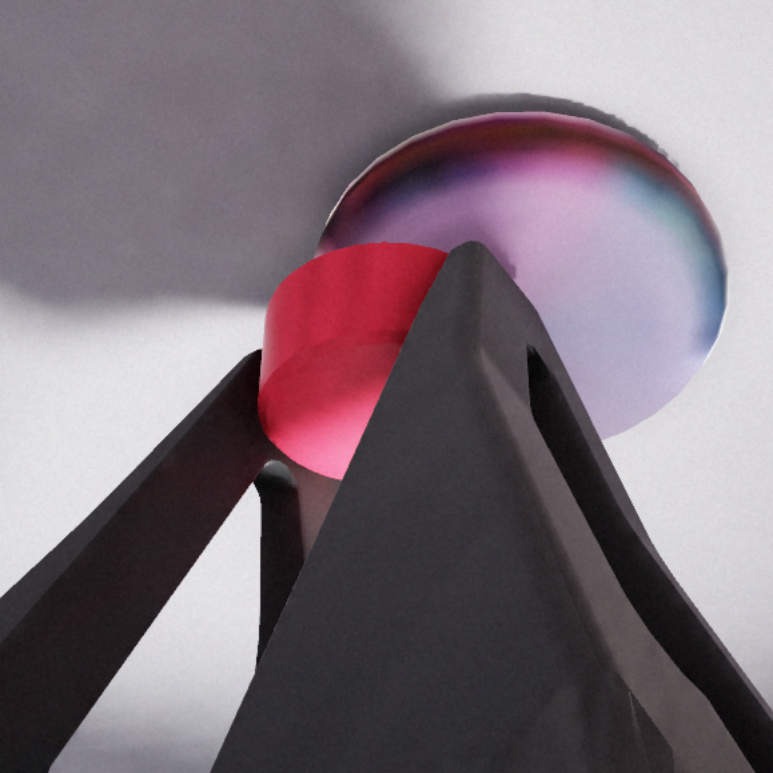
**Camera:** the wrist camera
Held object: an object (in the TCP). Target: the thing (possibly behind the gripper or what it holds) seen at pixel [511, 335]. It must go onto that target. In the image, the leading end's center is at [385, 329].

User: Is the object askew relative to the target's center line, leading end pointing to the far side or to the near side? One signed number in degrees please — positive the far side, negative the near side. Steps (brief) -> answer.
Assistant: If it were straight, the object would be seen about 43° from end-on
It's seen about 49° from end-on
Its back end leans 49 - 43 = 6° to the far side, so its leading end points to the near side
Final answer: -6
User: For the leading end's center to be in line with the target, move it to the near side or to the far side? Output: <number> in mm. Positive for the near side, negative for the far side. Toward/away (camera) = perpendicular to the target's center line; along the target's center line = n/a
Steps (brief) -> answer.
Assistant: Leading end at [385, 329], target at [511, 335]
Gap along the axis ≈ 4.1 mm
Pushed straight on, it lands at [388, 307]
Its miss has a component of 20.7 px to the near side
Scale that way ≈ 5.78 px/mm
Offset = 20.7 / 5.78 = 3.6 mm
Final answer: -3.6
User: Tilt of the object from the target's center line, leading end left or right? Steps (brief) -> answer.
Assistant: Leading end at [385, 329]
10 mm back along its center line: [387, 393]
If it were straight, that would be at [378, 386]
The difference has a component of 9.1 px right
At about 8.47 px/mm, that's 9.1 / 8.47 = 1.1 mm
Its back end leans asin(1.1 / 10) = 6° that way, so its leading end points left
Final answer: Left
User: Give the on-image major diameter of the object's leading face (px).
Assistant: 240
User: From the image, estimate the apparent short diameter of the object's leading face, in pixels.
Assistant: 158
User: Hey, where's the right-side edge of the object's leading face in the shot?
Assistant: [505, 326]
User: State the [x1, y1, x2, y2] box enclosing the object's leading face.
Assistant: [265, 242, 505, 400]
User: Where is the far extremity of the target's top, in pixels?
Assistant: [496, 460]
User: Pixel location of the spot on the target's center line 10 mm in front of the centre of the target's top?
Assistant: [512, 390]
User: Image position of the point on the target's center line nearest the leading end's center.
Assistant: [512, 357]
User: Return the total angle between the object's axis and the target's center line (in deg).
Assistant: 9
